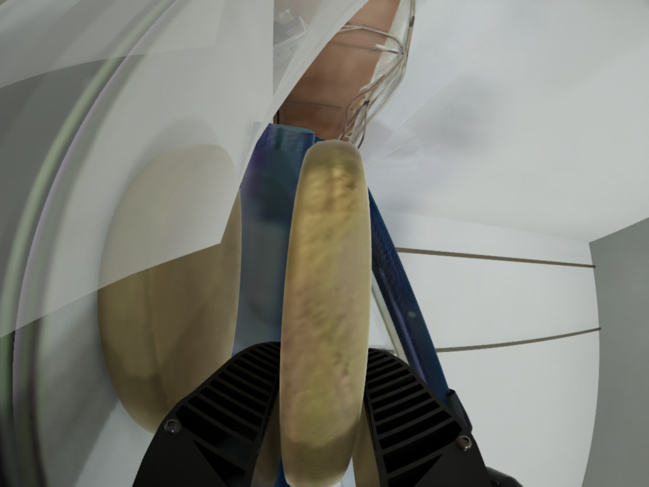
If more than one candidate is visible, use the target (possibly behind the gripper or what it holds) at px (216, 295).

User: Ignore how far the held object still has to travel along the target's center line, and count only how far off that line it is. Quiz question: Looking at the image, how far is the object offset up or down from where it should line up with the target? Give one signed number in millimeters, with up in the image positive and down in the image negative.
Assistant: -5 mm
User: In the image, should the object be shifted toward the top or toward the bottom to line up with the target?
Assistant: Toward the top
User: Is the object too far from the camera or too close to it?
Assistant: Too close to the camera, by 20 mm.
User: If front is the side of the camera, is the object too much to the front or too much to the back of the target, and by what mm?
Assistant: Too much to the front, 20 mm.
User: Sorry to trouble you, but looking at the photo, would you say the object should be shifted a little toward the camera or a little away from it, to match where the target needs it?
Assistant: away
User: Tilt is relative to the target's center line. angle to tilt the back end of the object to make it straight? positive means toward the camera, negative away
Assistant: -6°
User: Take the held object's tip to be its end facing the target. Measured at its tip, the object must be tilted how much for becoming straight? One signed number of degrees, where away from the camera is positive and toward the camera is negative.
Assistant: -6°
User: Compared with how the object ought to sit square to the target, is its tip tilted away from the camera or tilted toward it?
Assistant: Away from the camera
